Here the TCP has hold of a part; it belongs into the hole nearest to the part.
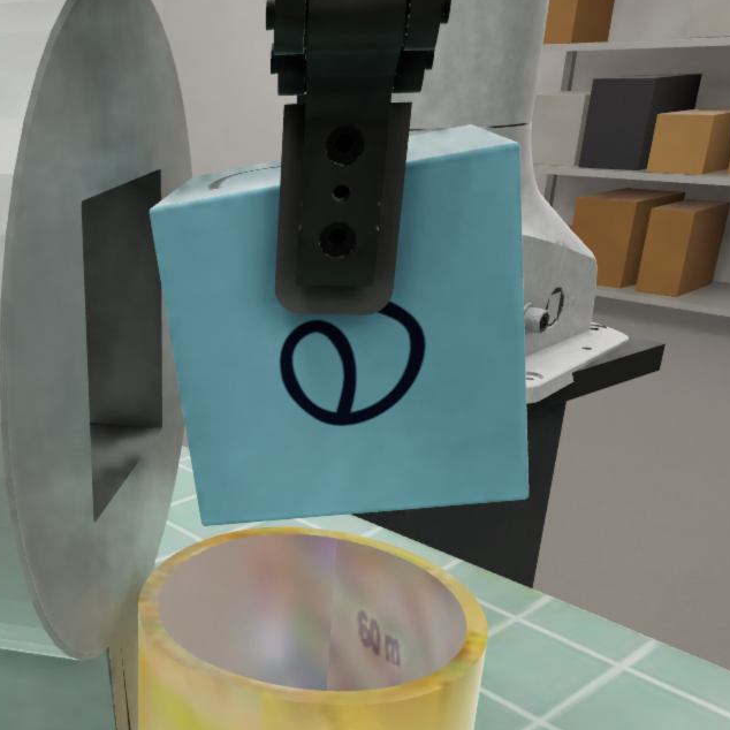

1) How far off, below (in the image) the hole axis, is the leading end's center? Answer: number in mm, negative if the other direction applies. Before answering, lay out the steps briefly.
Leading end at (196, 340), hole at (129, 336)
Gap along the axis ≈ 16.7 mm
Pushed straight in, it lands at (129, 337)
Its miss has a component of 1.3 px toward the bottom of the picture
Scale that way ≈ 4.12 px/mm
Offset = 1.3 / 4.12 = 0.3 mm
Answer: +0.3
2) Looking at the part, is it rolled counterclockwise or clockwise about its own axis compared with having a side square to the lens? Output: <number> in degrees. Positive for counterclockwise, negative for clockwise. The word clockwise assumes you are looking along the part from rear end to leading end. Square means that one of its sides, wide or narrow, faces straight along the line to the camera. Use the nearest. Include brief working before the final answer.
Across its leading end, its midline runs from (172, 190) to (217, 474)
Square to the camera, that would run from (178, 190) to (213, 482)
So it's rolled about 13° counterclockwise
Answer: +13
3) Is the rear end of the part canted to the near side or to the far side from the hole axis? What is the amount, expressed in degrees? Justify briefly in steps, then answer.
If it were straight, the part would be seen about 79° from end-on
It's seen about 81° from end-on
Its rear end leans 81 - 79 = 2° to the far side, so its leading end points to the near side
Answer: 2 degrees to the far side
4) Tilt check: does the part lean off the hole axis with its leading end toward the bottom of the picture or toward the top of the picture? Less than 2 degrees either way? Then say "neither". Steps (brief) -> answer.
Leading end at (196, 340)
50 mm back along its center line: (412, 310)
If it were straight, that would be at (412, 350)
The difference has a component of 40.3 px toward the top of the picture
At about 4.49 px/mm, that's 40.3 / 4.49 = 9.0 mm
Its rear end leans asin(9.0 / 50) = 10° that way, so its leading end points toward the bottom of the picture
Answer: down
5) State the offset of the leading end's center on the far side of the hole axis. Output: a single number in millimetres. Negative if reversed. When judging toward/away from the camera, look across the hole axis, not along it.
+0.6
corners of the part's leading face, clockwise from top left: (147, 208), (191, 176), (229, 431), (201, 527)
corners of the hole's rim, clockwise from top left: (81, 201), (160, 168), (162, 428), (93, 524)
